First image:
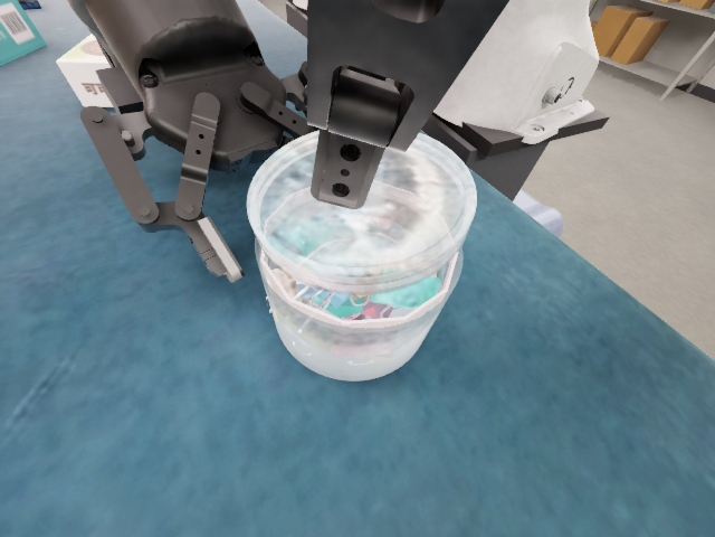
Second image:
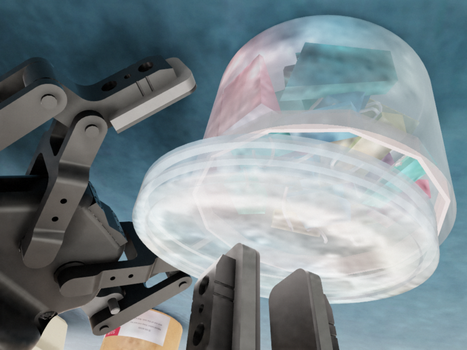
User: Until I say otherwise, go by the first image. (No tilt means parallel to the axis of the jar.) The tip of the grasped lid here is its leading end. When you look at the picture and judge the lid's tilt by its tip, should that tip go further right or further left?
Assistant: The tip should go further left.
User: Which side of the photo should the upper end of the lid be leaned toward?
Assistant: The right.
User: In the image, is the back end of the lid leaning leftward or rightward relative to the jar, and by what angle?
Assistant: Leftward, 6°
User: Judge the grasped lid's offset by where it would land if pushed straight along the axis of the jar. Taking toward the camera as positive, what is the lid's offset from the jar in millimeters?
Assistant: -13.3 mm
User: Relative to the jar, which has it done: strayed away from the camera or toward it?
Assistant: away
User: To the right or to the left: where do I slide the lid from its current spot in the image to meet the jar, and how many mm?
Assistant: To the right, 1.7 mm
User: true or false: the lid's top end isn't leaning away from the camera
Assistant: true
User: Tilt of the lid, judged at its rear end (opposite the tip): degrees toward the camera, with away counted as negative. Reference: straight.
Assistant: 3°
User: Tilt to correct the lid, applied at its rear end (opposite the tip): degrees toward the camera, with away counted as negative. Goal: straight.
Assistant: -3°
